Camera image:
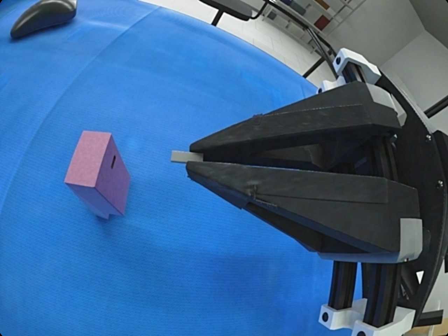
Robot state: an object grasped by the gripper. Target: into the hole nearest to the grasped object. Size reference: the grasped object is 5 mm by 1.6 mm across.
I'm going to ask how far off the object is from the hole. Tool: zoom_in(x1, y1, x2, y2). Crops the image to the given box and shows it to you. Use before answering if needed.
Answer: zoom_in(70, 60, 220, 210)
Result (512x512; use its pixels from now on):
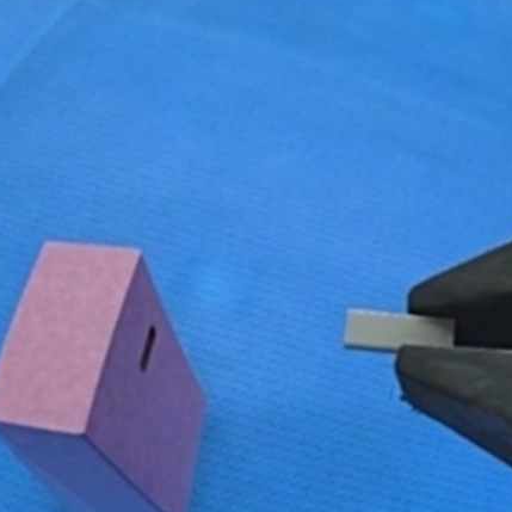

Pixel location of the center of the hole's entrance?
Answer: (148, 348)

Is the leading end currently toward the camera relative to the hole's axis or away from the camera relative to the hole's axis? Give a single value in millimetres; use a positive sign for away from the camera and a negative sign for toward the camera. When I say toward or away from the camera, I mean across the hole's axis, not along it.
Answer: +4

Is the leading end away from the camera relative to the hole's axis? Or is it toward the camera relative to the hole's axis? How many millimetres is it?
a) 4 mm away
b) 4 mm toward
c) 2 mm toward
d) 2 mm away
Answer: a

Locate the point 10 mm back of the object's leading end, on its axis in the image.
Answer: (428, 336)

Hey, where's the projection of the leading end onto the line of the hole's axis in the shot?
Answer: (339, 370)

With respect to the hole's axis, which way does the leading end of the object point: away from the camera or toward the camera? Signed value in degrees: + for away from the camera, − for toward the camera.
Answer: +1

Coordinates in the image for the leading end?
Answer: (346, 329)

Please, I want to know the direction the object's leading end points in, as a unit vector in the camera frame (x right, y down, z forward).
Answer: [-0.98, -0.09, -0.18]

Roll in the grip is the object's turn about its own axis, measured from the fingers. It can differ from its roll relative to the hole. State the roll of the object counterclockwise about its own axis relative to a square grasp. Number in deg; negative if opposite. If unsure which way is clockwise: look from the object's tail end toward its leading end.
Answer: 0

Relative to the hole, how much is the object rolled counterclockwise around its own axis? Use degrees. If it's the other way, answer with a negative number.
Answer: +8

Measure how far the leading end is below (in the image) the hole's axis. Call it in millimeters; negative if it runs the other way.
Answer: -5
